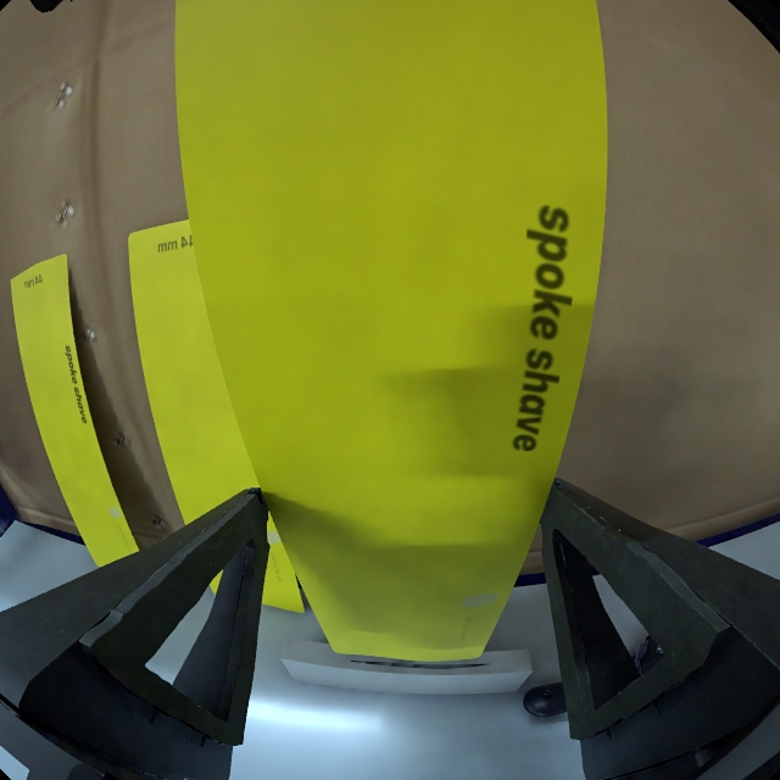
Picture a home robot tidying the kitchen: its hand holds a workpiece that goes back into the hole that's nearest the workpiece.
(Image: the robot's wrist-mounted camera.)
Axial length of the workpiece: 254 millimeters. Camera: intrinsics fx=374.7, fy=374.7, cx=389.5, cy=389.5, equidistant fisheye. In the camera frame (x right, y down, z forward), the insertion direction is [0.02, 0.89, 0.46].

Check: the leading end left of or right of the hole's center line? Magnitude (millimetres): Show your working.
Leading end at (406, 658), hole at (420, 666)
Gap along the axis ≈ 12.2 mm
Pushed straight in, it lands at (406, 666)
Its miss has a component of 14.6 px left
Scale that way ≈ 1.86 px/mm
Offset = 14.6 / 1.86 = 7.8 mm
Answer: Left, 7.8 mm
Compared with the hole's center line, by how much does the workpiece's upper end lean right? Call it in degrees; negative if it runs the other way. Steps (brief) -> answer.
Leading end at (406, 658)
50 mm back along its center line: (405, 623)
If it were straight, that would be at (408, 616)
The difference has a component of 1.7 px left
At about 2.44 px/mm, that's 1.7 / 2.44 = 0.7 mm
Its upper end leans asin(0.7 / 50) = 1° that way, so its leading end points right
Answer: -1
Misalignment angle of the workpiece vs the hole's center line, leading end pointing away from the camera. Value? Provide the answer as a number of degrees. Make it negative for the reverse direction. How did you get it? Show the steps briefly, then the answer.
Leading end at (406, 658)
50 mm back along its center line: (405, 623)
If it were straight, that would be at (408, 616)
The difference has a component of 6.9 px toward the camera
At about 2.04 px/mm, that's 6.9 / 2.04 = 3.4 mm
Its upper end leans asin(3.4 / 50) = 4° that way, so its leading end points away from the camera
Answer: 4
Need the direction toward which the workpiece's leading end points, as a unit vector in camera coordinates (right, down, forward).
[0.04, 0.86, 0.51]
